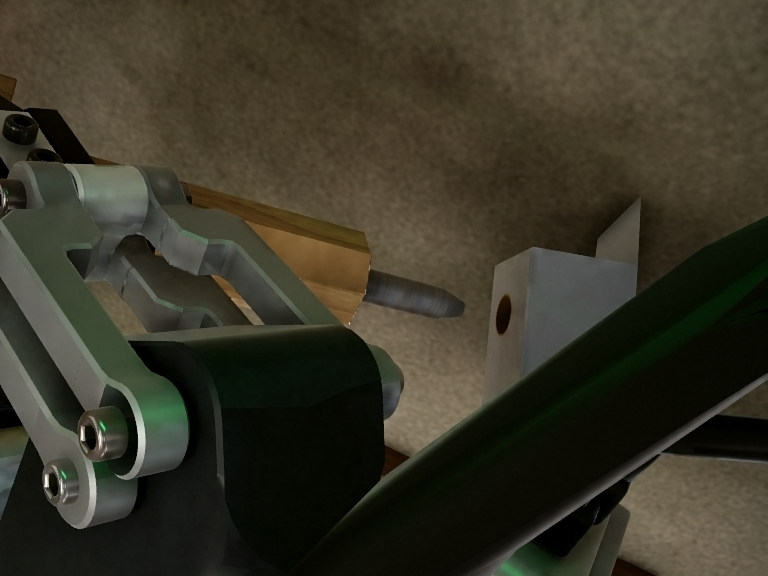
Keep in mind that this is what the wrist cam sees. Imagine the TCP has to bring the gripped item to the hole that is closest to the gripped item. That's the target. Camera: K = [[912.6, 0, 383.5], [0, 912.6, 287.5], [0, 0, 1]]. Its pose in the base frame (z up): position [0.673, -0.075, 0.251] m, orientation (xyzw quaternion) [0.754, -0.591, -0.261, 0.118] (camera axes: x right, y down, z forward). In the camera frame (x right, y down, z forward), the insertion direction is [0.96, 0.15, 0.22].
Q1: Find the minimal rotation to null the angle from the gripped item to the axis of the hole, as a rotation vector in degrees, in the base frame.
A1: [-7, -3, 9]
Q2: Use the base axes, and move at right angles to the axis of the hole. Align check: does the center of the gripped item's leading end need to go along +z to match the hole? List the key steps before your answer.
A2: Move down in the image ≈ -0.2 mm, along [-0.84, -0.12, 0.53]
Move farther from the camera ≈ 5.7 mm, along [-0.53, 0.34, -0.77]
z: -0.2 × 0.53 + 5.7 × -0.77 = -4.5 mm
=> no
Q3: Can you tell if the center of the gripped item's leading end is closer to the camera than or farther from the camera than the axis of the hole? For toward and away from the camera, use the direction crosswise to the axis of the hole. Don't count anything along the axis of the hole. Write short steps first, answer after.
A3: Leading end at x=461, y=309, hole at x=503, y=315
Gap along the axis ≈ 13.2 mm
Pushed straight in, it lands at x=511, y=317
Its miss has a component of 7.9 px closer to the camera
Scale that way ≈ 1.39 px/mm
Offset = 7.9 / 1.39 = 5.7 mm
=> closer
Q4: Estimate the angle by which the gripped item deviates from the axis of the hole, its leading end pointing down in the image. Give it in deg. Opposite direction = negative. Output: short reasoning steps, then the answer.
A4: Leading end at x=461, y=309
30 mm back along its center line: x=351, y=281
If it were straight, that would be at x=343, y=290
The difference has a component of 10.3 px up in the image
At about 4.22 px/mm, that's 10.3 / 4.22 = 2.4 mm
Its back end leans asin(2.4 / 30) = 5° that way, so its leading end points down in the image
=> 5
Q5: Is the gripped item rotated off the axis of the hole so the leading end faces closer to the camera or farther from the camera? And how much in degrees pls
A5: 11° farther
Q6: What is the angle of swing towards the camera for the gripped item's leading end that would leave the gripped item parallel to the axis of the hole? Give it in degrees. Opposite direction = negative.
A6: 11
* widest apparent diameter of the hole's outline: 39 px
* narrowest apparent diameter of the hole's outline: 14 px
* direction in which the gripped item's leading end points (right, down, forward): [0.89, 0.23, 0.39]
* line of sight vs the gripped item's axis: 62°
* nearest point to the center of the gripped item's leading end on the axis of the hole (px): x=454, y=307
